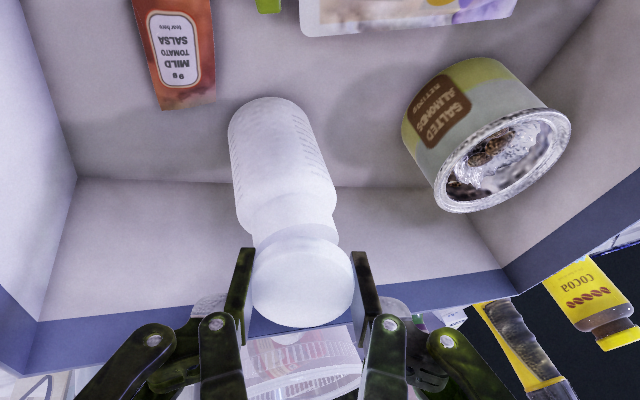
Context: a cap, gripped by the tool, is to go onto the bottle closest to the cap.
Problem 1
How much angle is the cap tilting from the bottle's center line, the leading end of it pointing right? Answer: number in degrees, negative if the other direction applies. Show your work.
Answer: Leading end at [302, 275]
10 mm back along its center line: [302, 291]
If it were straight, that would be at [307, 295]
The difference has a component of 3.8 px left
At about 2.27 px/mm, that's 3.8 / 2.27 = 1.7 mm
Its tail end leans asin(1.7 / 10) = 10° that way, so its leading end points right
Answer: +10
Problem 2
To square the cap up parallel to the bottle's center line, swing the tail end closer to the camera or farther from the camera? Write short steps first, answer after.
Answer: Leading end at [302, 275]
10 mm back along its center line: [302, 291]
If it were straight, that would be at [307, 295]
The difference has a component of 3.1 px closer to the camera
At about 0.9 px/mm, that's 3.1 / 0.9 = 3.4 mm
Its tail end leans asin(3.4 / 10) = 20° that way, so its leading end points farther from the camera
Answer: farther
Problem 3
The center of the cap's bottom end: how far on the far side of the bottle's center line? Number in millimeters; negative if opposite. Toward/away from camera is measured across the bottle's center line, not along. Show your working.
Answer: Leading end at [302, 275], bottle at [298, 249]
Gap along the axis ≈ 11.5 mm
Pushed straight on, it lands at [297, 254]
Its miss has a component of 4.8 px farther from the camera
Scale that way ≈ 1.04 px/mm
Offset = 4.8 / 1.04 = 4.6 mm
Answer: +4.6
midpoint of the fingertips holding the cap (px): [302, 261]
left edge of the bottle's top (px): [256, 260]
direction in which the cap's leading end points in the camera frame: [-0.04, -0.52, 0.85]
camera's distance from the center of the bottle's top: 15.4 cm
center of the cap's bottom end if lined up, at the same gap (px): [303, 270]
